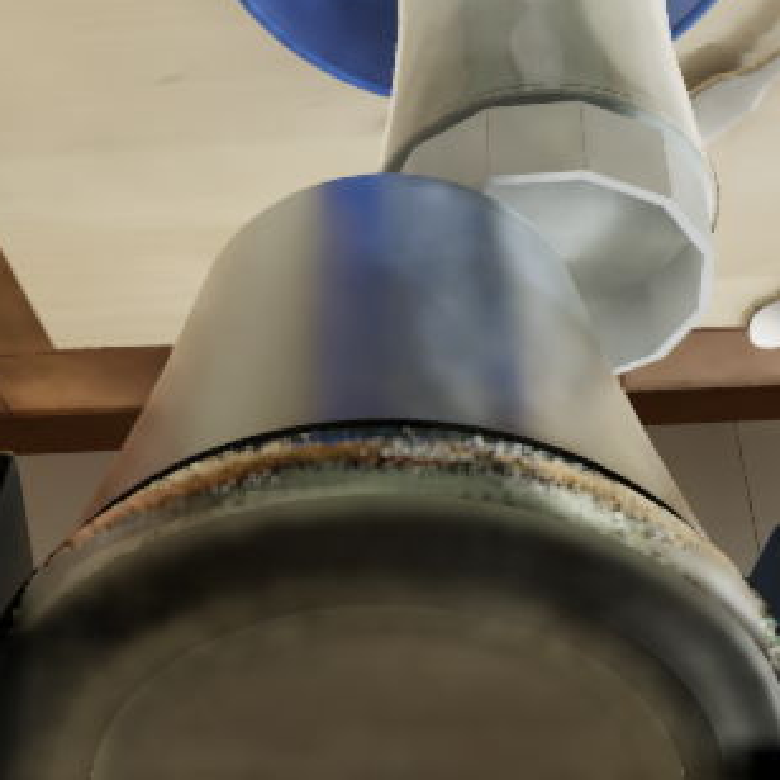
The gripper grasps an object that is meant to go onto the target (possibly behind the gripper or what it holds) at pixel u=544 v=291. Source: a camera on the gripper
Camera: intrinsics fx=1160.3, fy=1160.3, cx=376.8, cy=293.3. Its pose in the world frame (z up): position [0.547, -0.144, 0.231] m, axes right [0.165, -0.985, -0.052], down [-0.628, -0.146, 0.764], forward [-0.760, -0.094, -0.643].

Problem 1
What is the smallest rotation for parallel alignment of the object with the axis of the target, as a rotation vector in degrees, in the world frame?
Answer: [1, -19, 0]
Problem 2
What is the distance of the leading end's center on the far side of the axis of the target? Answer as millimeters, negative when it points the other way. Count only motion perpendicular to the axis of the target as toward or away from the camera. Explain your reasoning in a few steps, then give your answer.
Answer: Leading end at [388, 350], target at [544, 291]
Gap along the axis ≈ 12.6 mm
Pushed straight on, it lands at [392, 272]
Its miss has a component of 18.4 px to the near side
Scale that way ≈ 5.02 px/mm
Offset = 18.4 / 5.02 = 3.7 mm
Answer: -3.7
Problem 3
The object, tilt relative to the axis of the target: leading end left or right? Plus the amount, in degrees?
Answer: 3 degrees left
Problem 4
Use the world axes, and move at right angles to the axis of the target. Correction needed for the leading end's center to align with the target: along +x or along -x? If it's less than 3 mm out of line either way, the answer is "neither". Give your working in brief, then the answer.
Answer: Move right ≈ 19.7 mm, along [0.22, -0.97, 0.00]
Move to the far side ≈ 3.7 mm, along [-0.97, -0.22, 0.00]
x: 19.7 × 0.22 + 3.7 × -0.97 = 0.7 mm
Answer: neither
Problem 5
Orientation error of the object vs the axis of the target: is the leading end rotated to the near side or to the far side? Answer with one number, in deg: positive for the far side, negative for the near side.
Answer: 19
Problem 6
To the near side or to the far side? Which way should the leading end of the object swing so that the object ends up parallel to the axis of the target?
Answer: Near side
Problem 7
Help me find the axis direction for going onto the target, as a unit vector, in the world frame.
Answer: [0.00, 0.00, -1.00]
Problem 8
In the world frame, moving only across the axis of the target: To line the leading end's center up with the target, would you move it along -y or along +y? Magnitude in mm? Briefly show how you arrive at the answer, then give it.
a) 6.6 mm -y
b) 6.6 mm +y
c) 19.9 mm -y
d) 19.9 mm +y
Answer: Move right ≈ 19.7 mm, along [0.22, -0.97, 0.00]
Move to the far side ≈ 3.7 mm, along [-0.97, -0.22, 0.00]
y: 19.7 × -0.97 + 3.7 × -0.22 = -19.9 mm
Answer: c
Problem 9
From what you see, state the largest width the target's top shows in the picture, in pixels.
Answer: 338
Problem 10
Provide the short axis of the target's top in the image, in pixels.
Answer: 216
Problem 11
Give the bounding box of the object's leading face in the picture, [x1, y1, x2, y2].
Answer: [192, 171, 585, 500]
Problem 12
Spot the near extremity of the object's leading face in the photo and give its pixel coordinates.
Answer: [376, 171]
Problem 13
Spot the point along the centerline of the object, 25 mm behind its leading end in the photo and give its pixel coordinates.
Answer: [387, 484]
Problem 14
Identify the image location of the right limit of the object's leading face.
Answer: [585, 344]
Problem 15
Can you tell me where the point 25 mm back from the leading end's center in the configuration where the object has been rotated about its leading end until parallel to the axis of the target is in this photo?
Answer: [377, 533]
